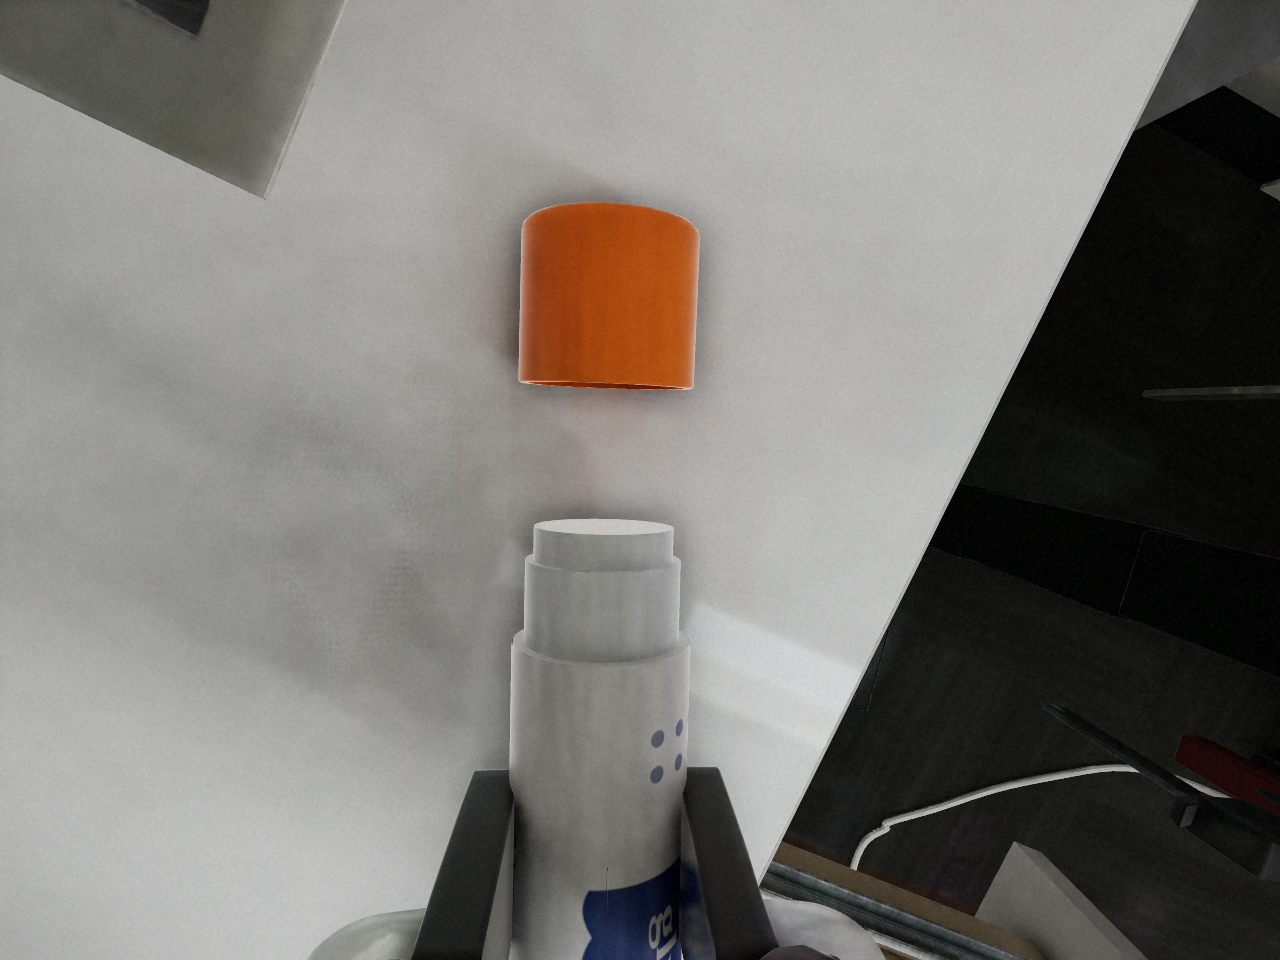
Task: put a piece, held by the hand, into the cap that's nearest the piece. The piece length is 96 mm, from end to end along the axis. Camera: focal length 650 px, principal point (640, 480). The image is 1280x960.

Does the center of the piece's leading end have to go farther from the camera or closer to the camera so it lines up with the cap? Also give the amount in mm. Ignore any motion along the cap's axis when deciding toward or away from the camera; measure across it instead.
Hard to tell from this view: probably between 2.0 mm farther and 22.0 mm farther. I'd look again from closer, or from another side.

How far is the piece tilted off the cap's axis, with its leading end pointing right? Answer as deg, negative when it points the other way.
-1

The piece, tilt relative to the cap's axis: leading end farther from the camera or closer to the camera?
Farther

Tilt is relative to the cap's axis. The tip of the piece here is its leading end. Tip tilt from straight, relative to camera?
4° away from the camera.

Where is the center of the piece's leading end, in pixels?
(604, 525)

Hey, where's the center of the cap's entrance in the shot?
(606, 385)

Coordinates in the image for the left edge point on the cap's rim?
(528, 382)

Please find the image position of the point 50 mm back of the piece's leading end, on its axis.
(597, 847)

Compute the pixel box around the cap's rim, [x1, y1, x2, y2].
[528, 381, 684, 389]

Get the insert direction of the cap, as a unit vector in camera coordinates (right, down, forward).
[0.04, -0.99, -0.11]

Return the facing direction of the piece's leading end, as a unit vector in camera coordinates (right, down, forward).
[0.02, -1.00, -0.04]

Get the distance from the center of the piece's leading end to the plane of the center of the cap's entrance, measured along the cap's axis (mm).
21.3 mm

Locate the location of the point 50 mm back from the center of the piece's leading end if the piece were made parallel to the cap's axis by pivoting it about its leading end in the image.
(594, 833)

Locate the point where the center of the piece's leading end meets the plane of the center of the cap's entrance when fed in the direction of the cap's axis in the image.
(608, 384)

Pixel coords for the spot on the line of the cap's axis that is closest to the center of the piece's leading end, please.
(602, 519)
